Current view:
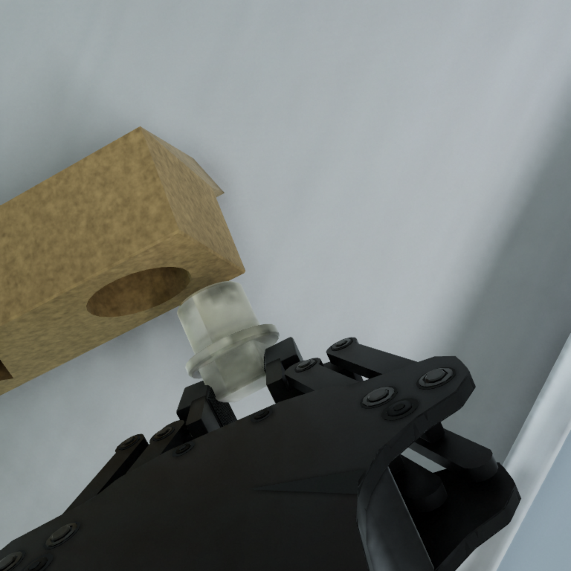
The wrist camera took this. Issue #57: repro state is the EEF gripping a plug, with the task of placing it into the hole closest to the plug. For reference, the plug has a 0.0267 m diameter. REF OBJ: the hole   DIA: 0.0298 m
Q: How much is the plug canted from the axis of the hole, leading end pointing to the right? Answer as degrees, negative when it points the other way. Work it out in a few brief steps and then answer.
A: Leading end at (208, 297)
20 mm back along its center line: (237, 361)
If it were straight, that would be at (233, 362)
The difference has a component of 4.4 px to the right
At about 3.72 px/mm, that's 4.4 / 3.72 = 1.2 mm
Its tail end leans asin(1.2 / 20) = 3° that way, so its leading end points to the left
Answer: -3

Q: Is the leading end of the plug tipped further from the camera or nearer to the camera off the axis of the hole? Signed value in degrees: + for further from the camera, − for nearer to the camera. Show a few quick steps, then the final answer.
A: If it were straight, the plug would be seen about 71° from end-on
It's seen about 72° from end-on
Its tail end leans 72 - 71 = 1° further from the camera, so its leading end points nearer to the camera
Answer: -1

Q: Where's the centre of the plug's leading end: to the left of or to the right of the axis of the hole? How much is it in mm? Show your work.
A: Leading end at (208, 297), hole at (140, 293)
Gap along the axis ≈ 8.4 mm
Pushed straight in, it lands at (198, 270)
Its miss has a component of 62.6 px to the right
Scale that way ≈ 3.6 px/mm
Offset = 62.6 / 3.6 = 17.4 mm
Answer: 17.4 mm right

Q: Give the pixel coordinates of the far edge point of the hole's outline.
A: (148, 309)

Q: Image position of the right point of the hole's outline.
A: (191, 275)

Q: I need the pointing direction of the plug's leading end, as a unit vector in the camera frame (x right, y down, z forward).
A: [-0.43, -0.86, 0.28]
